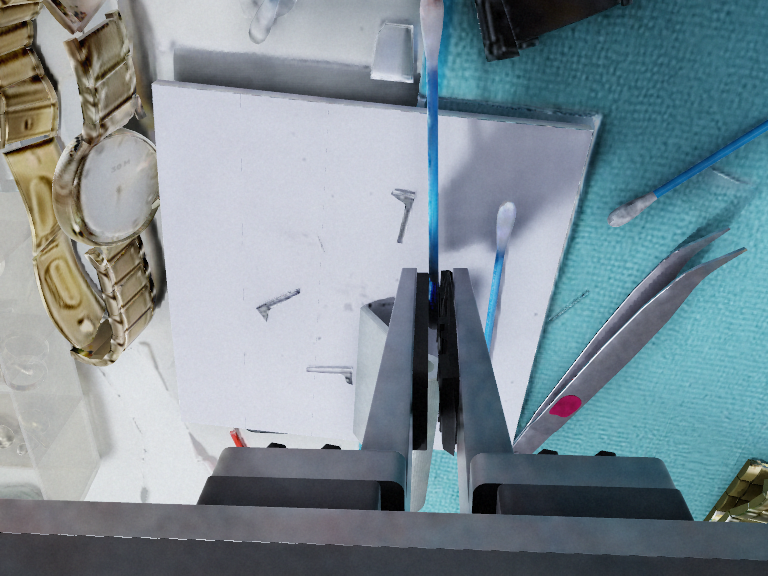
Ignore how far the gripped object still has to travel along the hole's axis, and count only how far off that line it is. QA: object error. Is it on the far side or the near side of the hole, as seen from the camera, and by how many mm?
Far side, 2 mm
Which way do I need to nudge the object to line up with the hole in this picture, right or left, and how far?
Left, 2 mm
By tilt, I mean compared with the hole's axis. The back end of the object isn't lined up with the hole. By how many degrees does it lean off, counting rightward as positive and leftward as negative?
-6°
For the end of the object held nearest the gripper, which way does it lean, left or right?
left
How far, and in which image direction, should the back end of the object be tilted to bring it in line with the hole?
6° to the right
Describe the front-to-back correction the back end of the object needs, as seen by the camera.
Leaning toward the camera
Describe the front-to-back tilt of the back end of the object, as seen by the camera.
Leaning away from the camera
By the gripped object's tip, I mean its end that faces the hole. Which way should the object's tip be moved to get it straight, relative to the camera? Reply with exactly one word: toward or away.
away
